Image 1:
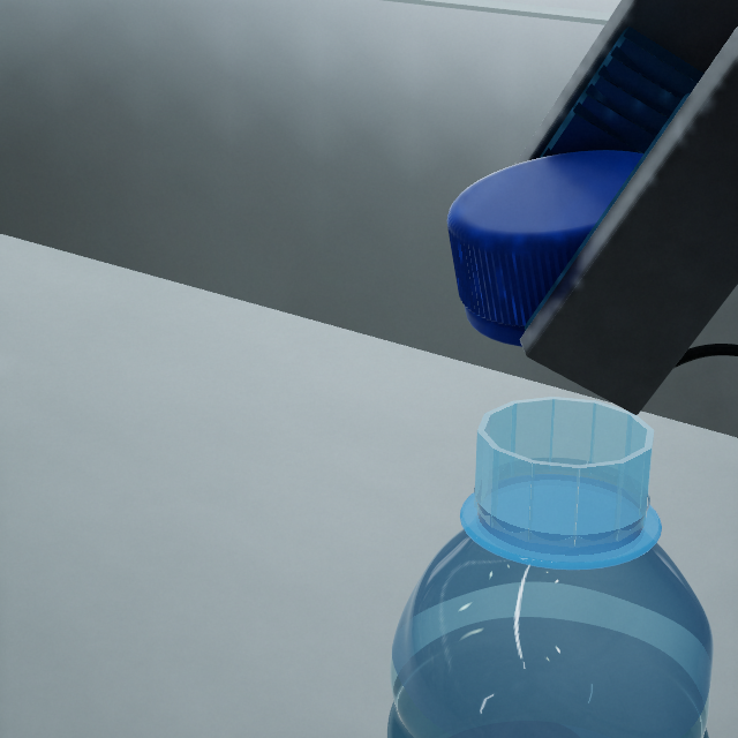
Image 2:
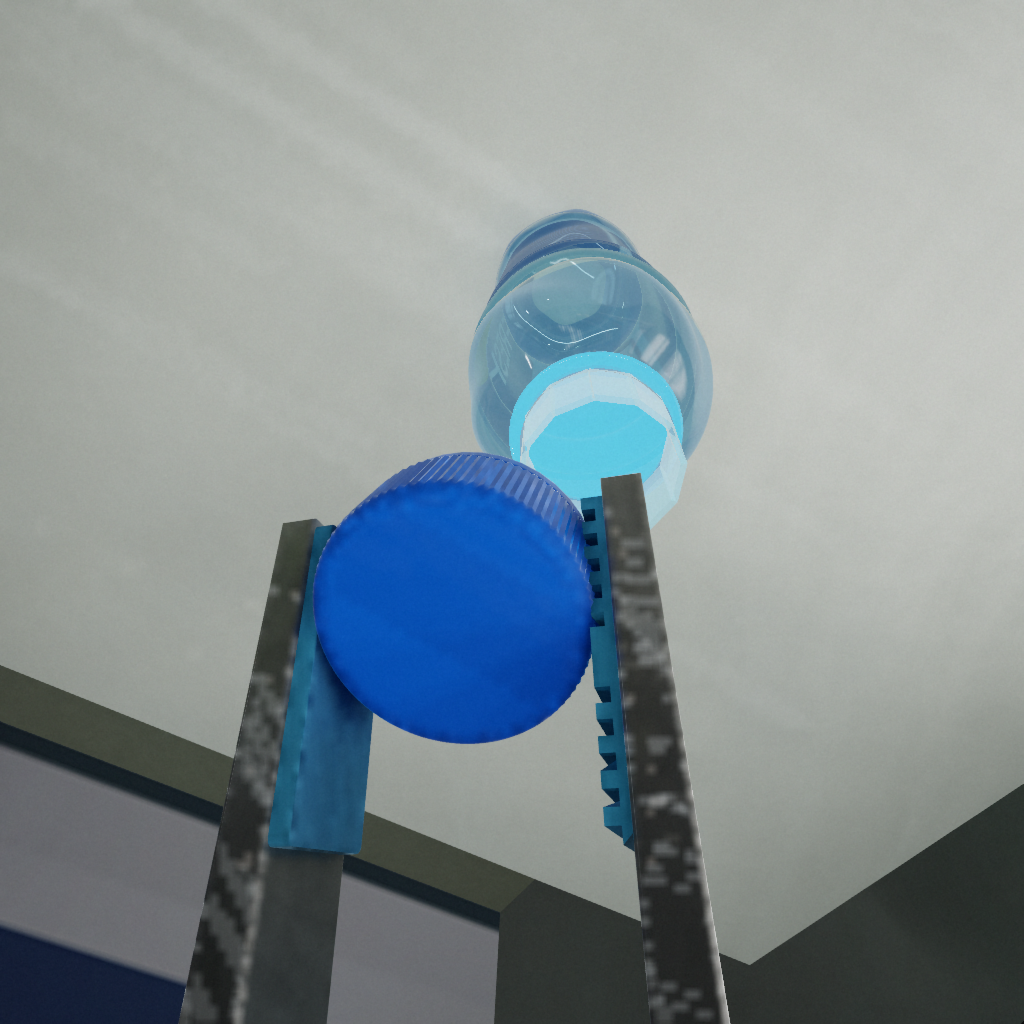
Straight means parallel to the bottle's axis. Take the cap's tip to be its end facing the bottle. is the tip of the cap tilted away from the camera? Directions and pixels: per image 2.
yes

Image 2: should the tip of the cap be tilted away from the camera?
no

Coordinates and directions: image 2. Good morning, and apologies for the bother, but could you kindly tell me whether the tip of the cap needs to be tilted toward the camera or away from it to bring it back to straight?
Toward

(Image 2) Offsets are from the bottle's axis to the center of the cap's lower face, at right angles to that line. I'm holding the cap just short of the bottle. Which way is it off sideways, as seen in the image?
Left.

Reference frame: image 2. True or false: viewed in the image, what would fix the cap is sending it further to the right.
True

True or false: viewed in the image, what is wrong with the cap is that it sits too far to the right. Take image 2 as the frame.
False

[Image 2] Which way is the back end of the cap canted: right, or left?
It's canted left.

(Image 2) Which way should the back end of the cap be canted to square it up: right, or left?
It should be canted right.

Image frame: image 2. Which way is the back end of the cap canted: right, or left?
It's canted left.
